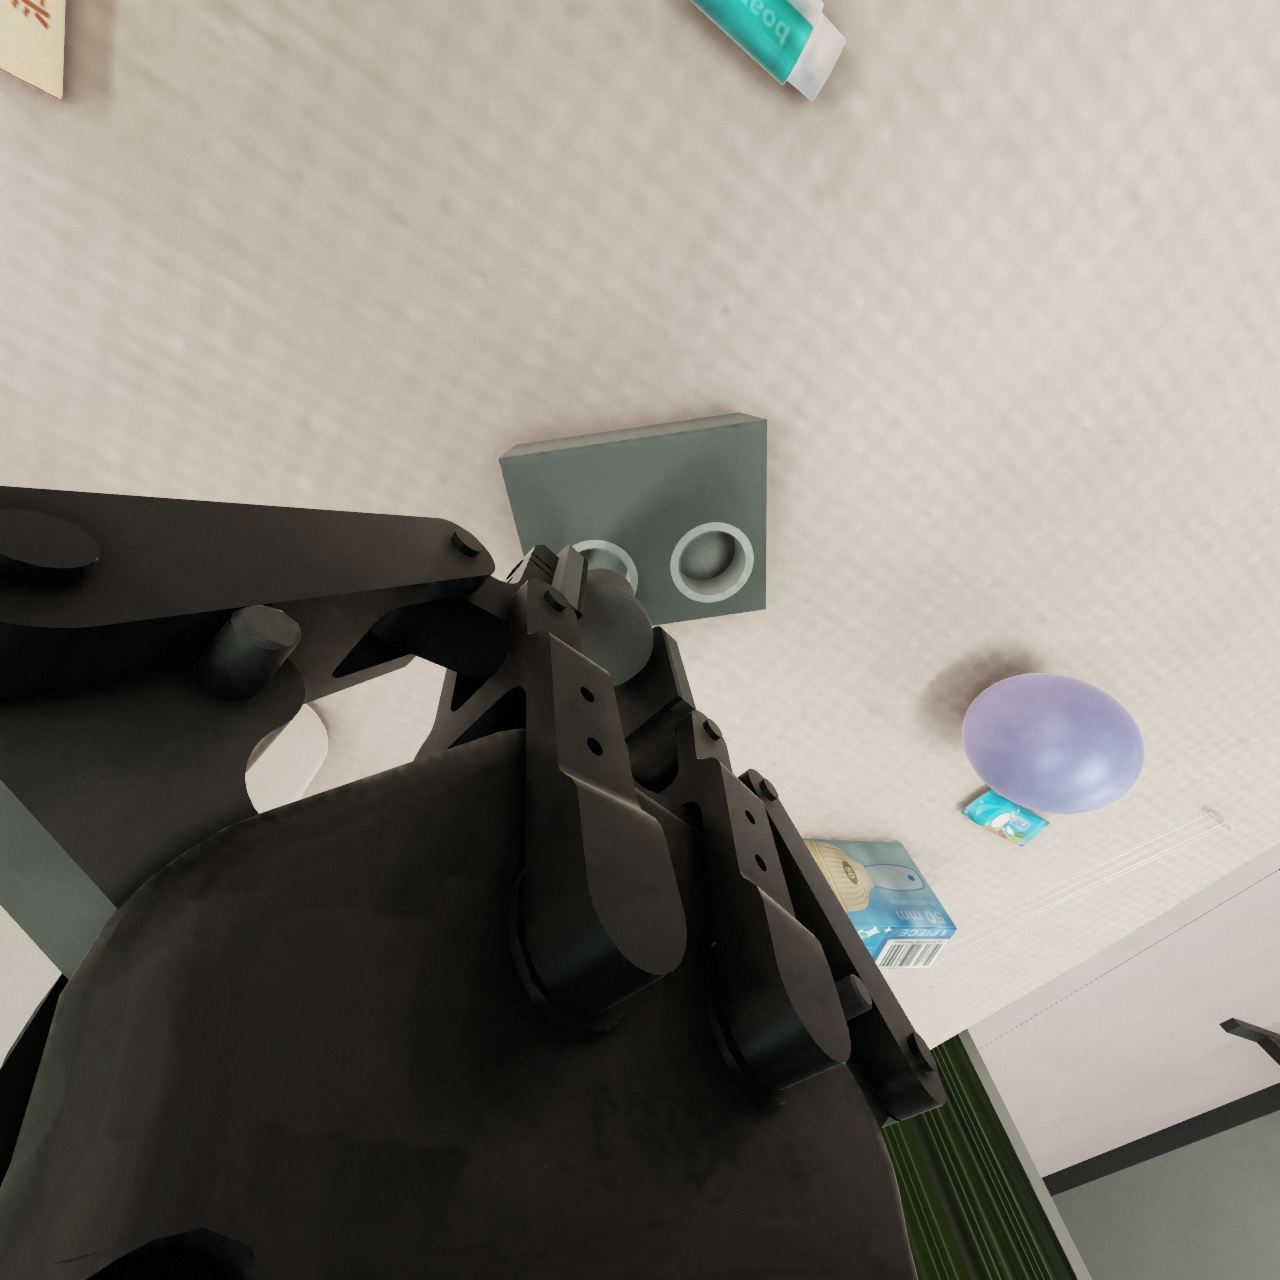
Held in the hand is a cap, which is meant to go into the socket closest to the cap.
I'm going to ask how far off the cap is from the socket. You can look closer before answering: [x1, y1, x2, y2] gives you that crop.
[510, 490, 680, 660]
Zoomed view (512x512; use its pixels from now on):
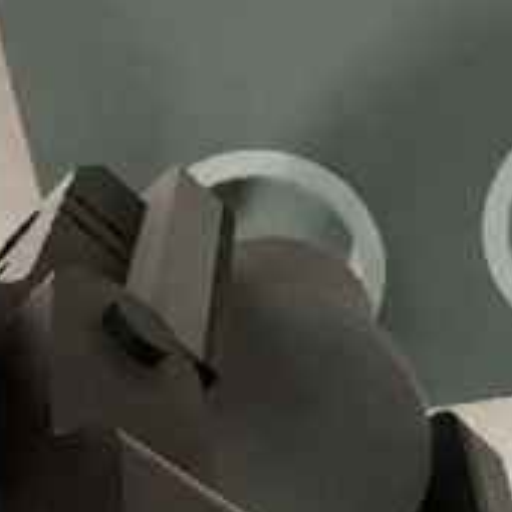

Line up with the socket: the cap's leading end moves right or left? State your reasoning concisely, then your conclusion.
Leading end at (275, 325), socket at (258, 274)
Gap along the axis ≈ 18.0 mm
Pushed straight in, it lands at (274, 261)
Its miss has a component of 15.7 px right
Scale that way ≈ 8.68 px/mm
Offset = 15.7 / 8.68 = 1.8 mm
Answer: Left

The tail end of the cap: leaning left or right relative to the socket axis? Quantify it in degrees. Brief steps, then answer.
Leading end at (275, 325)
20 mm back along its center line: (264, 420)
If it were straight, that would be at (275, 413)
The difference has a component of 11.0 px left
At about 10.87 px/mm, that's 11.0 / 10.87 = 1.0 mm
Its tail end leans asin(1.0 / 20) = 3° that way, so its leading end points right
Answer: Left, 3 deg

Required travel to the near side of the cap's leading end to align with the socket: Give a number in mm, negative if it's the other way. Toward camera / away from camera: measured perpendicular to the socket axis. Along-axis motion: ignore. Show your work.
Leading end at (275, 325), socket at (258, 274)
Gap along the axis ≈ 18.0 mm
Pushed straight in, it lands at (274, 261)
Its miss has a component of 12.9 px to the near side
Scale that way ≈ 8.1 px/mm
Offset = 12.9 / 8.1 = 1.6 mm
Answer: -1.6
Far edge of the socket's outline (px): (258, 366)
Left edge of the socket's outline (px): (155, 272)
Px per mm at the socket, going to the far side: 8.1
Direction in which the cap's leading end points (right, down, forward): [-0.02, -0.52, 0.85]
